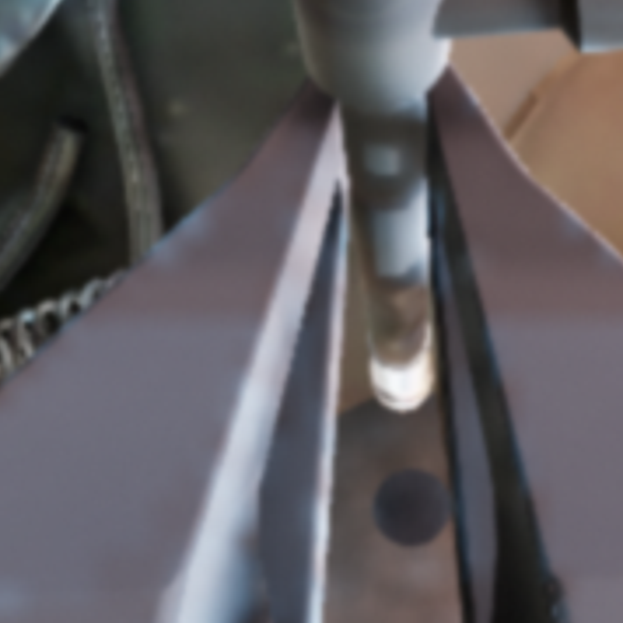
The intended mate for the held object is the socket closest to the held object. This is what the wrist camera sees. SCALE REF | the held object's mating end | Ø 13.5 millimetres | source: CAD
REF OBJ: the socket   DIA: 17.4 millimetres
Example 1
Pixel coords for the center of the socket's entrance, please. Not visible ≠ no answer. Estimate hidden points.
(411, 506)
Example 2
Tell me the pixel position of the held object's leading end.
(402, 378)
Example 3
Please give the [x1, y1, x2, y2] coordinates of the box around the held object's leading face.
[372, 345, 431, 411]
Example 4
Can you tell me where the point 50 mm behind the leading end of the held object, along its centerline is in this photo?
(396, 302)
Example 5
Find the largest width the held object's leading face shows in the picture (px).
66 px
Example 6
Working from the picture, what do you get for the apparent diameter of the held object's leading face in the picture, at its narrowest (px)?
59 px
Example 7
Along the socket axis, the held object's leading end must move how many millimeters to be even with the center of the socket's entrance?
29.0 mm
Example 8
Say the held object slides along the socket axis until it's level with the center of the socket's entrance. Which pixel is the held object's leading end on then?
(406, 475)
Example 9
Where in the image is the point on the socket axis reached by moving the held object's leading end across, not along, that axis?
(406, 406)
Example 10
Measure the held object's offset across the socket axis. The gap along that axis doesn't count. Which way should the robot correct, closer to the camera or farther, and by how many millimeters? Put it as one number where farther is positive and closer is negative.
-7.2 mm
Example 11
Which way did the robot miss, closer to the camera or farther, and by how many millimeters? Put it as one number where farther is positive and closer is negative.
+7.2 mm
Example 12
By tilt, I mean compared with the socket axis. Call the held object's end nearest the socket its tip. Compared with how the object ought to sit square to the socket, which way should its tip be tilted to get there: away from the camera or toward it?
Toward it
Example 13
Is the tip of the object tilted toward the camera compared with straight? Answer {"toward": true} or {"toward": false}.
{"toward": false}
